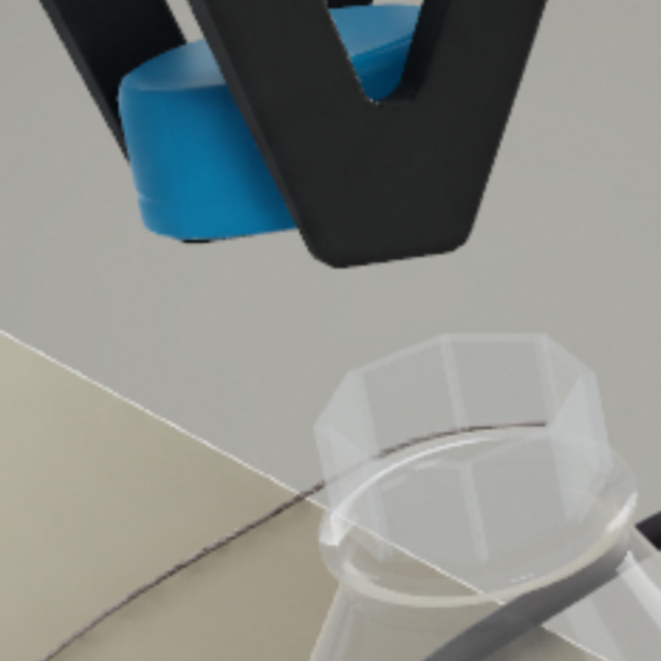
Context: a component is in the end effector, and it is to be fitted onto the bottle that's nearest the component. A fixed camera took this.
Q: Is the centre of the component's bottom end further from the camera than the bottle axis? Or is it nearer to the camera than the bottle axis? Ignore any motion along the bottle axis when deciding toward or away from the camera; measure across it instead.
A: Further
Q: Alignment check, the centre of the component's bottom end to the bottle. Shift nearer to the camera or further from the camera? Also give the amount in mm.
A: Nearer, 2.9 mm
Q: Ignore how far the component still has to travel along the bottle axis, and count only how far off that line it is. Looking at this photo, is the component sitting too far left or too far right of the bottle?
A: It's sitting too far left.
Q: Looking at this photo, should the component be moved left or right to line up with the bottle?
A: It should be moved right.
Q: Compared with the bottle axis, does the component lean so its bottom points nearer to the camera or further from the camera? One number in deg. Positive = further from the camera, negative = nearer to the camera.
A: -15.5
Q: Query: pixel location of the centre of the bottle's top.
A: (453, 399)
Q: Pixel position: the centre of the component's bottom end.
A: (312, 191)
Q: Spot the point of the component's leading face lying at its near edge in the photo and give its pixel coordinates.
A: (318, 225)
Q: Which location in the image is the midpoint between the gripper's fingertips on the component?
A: (315, 246)
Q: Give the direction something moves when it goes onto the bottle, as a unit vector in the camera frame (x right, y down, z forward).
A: [0.19, 0.86, 0.48]
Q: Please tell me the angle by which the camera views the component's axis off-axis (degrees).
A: 78.8°
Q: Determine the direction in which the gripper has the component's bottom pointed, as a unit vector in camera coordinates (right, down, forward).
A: [0.21, 0.95, 0.22]
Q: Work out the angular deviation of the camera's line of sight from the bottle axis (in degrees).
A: 61.5°
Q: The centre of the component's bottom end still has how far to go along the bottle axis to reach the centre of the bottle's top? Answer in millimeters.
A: 23.4 mm
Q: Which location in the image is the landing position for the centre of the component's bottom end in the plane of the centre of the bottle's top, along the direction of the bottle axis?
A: (357, 405)
